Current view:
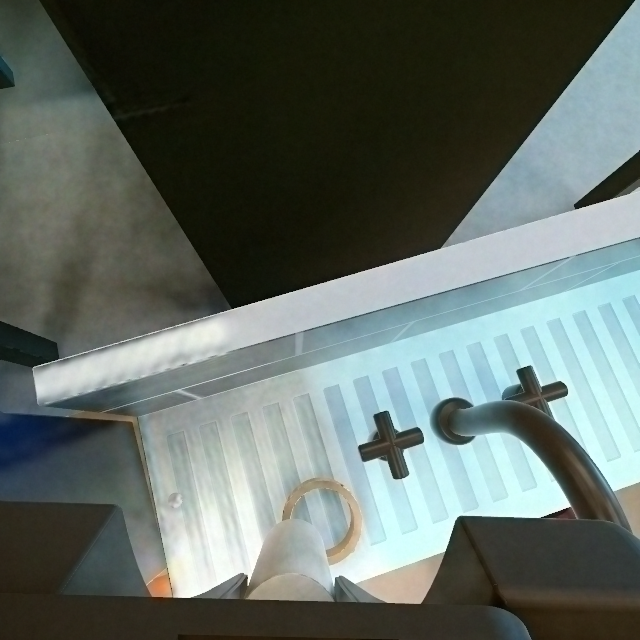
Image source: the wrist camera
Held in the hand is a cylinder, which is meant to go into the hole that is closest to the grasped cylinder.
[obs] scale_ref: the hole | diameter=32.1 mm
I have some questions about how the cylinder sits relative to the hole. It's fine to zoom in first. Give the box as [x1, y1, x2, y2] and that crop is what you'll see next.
[190, 450, 380, 640]
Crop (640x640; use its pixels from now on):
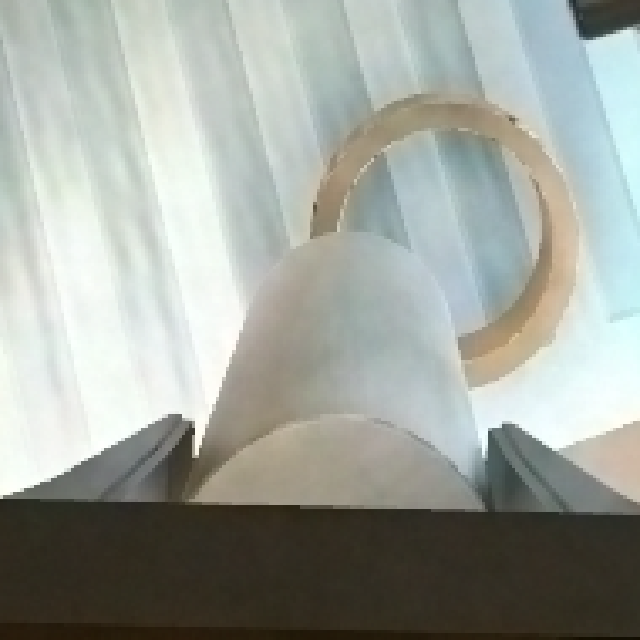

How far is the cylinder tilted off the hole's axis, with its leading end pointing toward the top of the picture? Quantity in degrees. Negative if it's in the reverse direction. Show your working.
Leading end at (348, 345)
50 mm back along its center line: (341, 463)
If it were straight, that would be at (346, 469)
The difference has a component of 6.2 px toward the top of the picture
At about 10.67 px/mm, that's 6.2 / 10.67 = 0.6 mm
Its tail end leans asin(0.6 / 50) = 1° that way, so its leading end points toward the bottom of the picture
=> -1

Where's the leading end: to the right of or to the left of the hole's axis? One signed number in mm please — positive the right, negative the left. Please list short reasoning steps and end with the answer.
Leading end at (348, 345), hole at (446, 244)
Gap along the axis ≈ 14.6 mm
Pushed straight in, it lands at (348, 319)
Its miss has a component of 97.4 px to the left
Scale that way ≈ 6.72 px/mm
Offset = 97.4 / 6.72 = 14.5 mm
=> -14.5

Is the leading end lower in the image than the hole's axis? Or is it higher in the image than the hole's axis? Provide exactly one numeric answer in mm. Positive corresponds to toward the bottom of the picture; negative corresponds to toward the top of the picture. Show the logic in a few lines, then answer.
Leading end at (348, 345), hole at (446, 244)
Gap along the axis ≈ 14.6 mm
Pushed straight in, it lands at (348, 319)
Its miss has a component of 74.4 px toward the bottom of the picture
Scale that way ≈ 7.33 px/mm
Offset = 74.4 / 7.33 = 10.2 mm
=> 10.2
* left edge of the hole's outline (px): (337, 245)
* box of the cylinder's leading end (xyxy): [241, 230, 453, 465]
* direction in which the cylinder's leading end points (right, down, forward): [-0.05, 0.27, 0.96]
